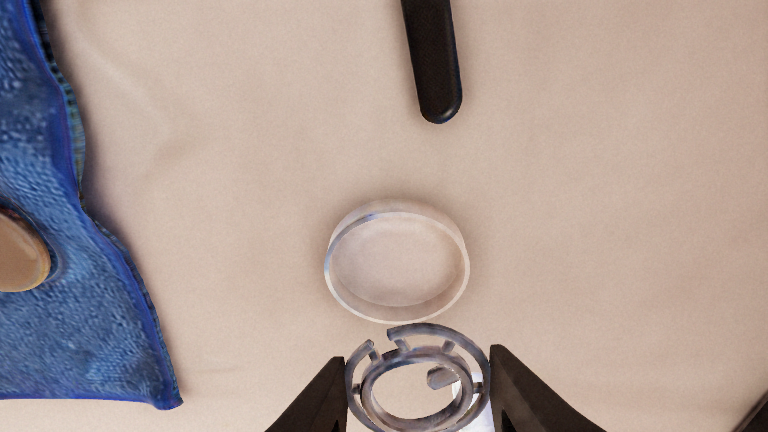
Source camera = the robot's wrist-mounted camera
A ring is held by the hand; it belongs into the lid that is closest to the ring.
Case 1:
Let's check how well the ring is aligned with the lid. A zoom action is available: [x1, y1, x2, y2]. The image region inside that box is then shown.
[300, 92, 640, 432]
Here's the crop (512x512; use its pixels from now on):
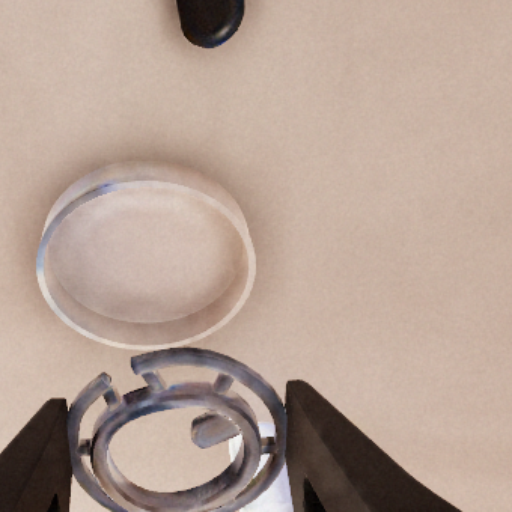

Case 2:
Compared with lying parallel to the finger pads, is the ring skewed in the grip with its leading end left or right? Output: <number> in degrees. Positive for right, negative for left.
0

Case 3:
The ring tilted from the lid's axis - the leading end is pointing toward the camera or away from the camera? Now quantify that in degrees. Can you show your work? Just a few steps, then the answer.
If it were straight, the ring would be seen about 54° from end-on
It's seen about 46° from end-on
Its tail end leans 54 - 46 = 8° toward the camera, so its leading end points away from the camera
Final answer: 8 degrees away

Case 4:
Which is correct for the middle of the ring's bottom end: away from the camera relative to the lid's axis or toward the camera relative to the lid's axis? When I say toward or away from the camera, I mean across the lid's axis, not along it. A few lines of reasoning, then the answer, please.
Leading end at (171, 436), lid at (145, 273)
Gap along the axis ≈ 37.0 mm
Pushed straight in, it lands at (164, 291)
Its miss has a component of 18.1 px away from the camera
Scale that way ≈ 3.47 px/mm
Offset = 18.1 / 3.47 = 5.2 mm
Final answer: Away

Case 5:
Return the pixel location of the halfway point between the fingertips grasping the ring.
(175, 417)

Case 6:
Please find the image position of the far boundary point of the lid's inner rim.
(148, 346)

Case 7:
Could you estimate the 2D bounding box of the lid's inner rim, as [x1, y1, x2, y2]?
[43, 187, 248, 345]

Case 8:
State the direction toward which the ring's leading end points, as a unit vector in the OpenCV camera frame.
[0.03, -0.42, 0.91]

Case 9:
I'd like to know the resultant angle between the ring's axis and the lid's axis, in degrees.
8
